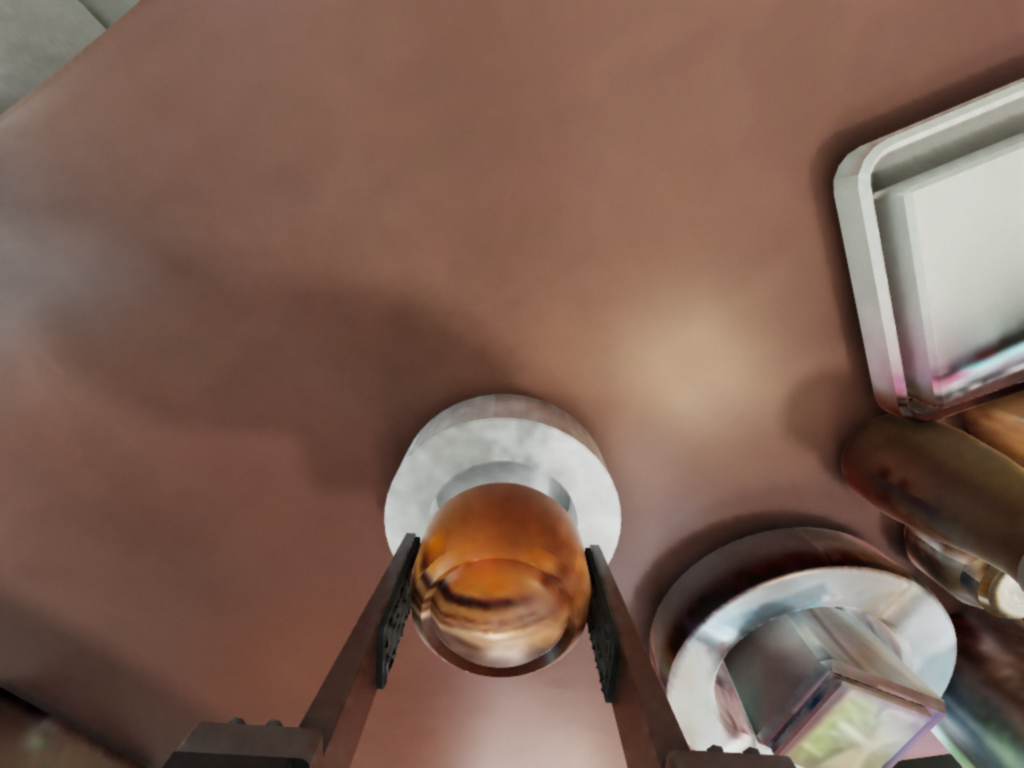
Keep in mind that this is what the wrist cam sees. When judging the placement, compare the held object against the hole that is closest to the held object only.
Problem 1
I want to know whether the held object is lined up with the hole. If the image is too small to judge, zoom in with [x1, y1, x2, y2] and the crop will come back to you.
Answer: [360, 310, 720, 670]
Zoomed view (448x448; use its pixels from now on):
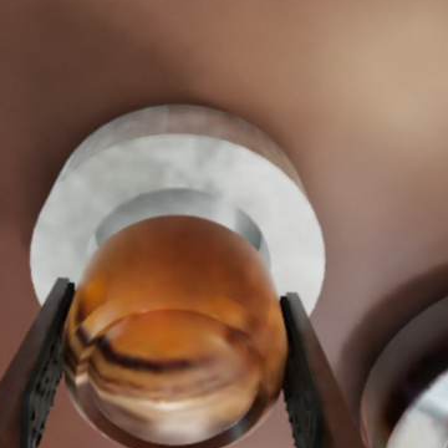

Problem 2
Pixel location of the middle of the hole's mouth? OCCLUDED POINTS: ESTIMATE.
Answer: (177, 270)

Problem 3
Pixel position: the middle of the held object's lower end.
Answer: (177, 292)

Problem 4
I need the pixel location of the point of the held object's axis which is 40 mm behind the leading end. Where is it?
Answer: (172, 390)

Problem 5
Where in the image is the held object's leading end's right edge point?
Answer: (269, 295)

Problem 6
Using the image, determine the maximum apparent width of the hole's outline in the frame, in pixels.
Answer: 186 px

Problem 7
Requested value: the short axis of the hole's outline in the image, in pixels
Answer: 157 px

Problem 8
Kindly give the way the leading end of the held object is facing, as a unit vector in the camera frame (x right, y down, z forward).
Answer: [0.01, -0.32, 0.95]

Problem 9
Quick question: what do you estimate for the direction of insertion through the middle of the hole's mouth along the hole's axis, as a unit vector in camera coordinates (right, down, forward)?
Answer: [0.00, -0.31, 0.95]

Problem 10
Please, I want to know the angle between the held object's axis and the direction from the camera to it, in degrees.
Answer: 39°

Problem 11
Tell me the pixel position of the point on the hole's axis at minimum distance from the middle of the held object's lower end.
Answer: (176, 307)

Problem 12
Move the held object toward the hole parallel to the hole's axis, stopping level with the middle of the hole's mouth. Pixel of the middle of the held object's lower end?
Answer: (178, 257)

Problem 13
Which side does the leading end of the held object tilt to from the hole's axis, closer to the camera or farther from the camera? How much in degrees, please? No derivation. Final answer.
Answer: Closer, 1°

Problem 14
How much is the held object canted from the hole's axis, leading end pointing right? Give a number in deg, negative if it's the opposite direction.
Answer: 1

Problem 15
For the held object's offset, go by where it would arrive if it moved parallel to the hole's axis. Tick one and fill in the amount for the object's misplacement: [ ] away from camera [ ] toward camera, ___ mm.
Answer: Toward camera, 6.3 mm

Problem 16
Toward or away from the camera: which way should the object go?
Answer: Away from the camera

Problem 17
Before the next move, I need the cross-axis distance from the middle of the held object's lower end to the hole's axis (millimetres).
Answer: 6.3 mm

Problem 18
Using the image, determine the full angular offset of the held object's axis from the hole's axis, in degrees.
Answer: 1°
